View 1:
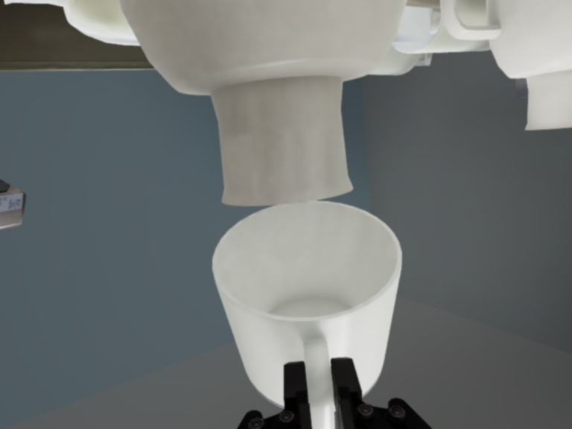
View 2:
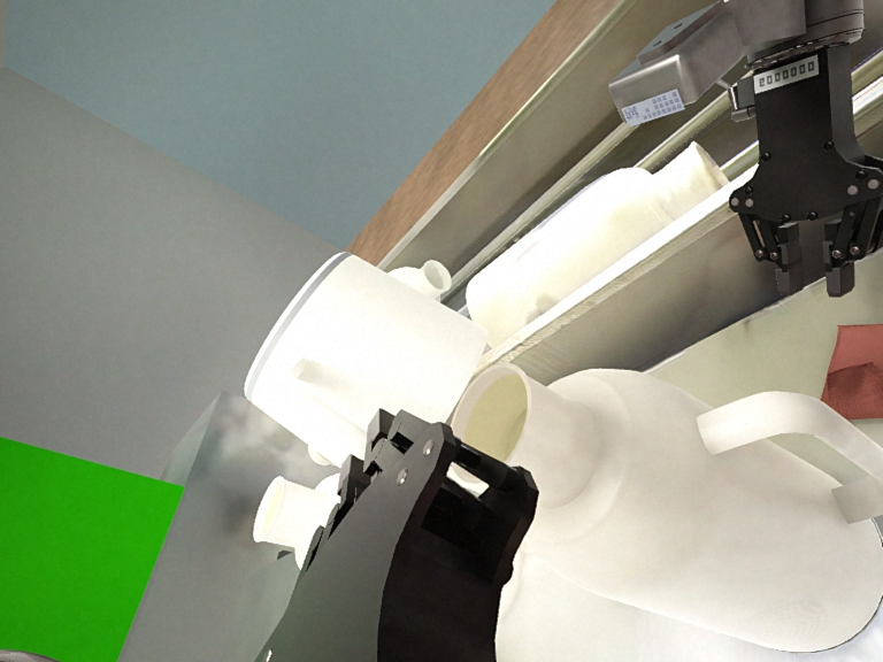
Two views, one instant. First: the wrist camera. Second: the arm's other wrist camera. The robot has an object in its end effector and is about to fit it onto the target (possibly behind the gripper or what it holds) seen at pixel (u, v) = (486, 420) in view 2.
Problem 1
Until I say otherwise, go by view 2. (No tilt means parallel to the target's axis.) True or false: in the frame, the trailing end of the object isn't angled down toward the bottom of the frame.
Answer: True
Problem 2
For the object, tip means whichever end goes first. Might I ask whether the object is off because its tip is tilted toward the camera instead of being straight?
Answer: Yes
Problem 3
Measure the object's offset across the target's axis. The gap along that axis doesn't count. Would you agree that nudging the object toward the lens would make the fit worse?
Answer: No
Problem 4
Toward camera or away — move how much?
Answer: 2.6 mm toward the camera.
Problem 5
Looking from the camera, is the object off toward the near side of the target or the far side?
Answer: Far side
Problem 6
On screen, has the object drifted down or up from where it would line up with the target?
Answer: Down
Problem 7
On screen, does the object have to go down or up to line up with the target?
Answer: Up
